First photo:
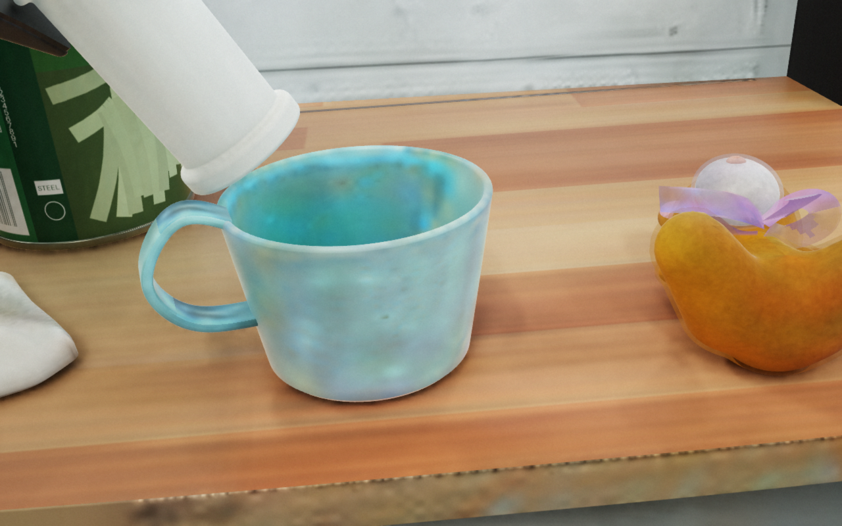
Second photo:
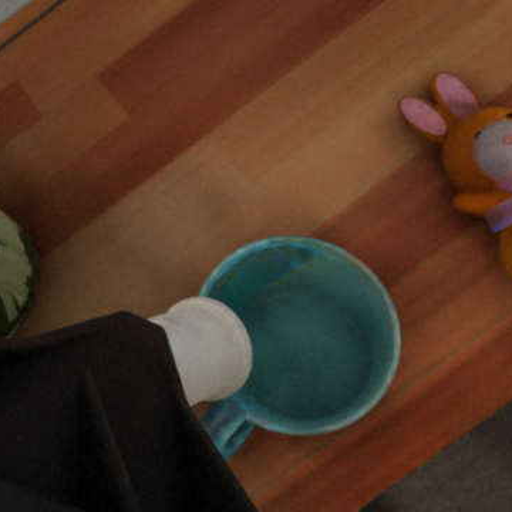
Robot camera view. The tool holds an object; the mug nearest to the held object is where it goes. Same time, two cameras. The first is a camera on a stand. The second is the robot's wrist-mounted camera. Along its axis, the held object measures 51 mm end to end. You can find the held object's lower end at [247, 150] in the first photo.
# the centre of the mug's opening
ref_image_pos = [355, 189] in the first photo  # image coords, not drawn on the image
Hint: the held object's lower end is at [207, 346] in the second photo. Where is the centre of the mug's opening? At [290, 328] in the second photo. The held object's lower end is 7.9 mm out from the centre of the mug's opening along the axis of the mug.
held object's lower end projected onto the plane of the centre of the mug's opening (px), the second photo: [212, 351]
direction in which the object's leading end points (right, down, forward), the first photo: [0.54, 0.69, 0.48]
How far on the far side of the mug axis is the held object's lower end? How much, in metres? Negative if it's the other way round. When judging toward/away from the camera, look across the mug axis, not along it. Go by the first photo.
+0.0101
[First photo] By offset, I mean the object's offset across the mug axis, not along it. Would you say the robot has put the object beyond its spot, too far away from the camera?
Yes
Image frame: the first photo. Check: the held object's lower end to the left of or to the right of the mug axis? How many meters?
0.0218 m left
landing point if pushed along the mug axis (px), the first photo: [252, 184]
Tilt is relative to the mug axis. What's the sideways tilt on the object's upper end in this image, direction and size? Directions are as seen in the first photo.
Left, 31°
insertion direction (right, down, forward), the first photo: [0.05, 0.89, 0.45]
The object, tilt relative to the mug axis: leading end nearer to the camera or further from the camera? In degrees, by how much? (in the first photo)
3 deg further
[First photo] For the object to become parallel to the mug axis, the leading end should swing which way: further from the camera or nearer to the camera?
nearer
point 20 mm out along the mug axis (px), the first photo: [346, 98]
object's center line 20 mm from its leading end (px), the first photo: [185, 77]
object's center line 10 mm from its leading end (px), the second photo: [189, 353]
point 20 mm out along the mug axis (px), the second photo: [283, 312]
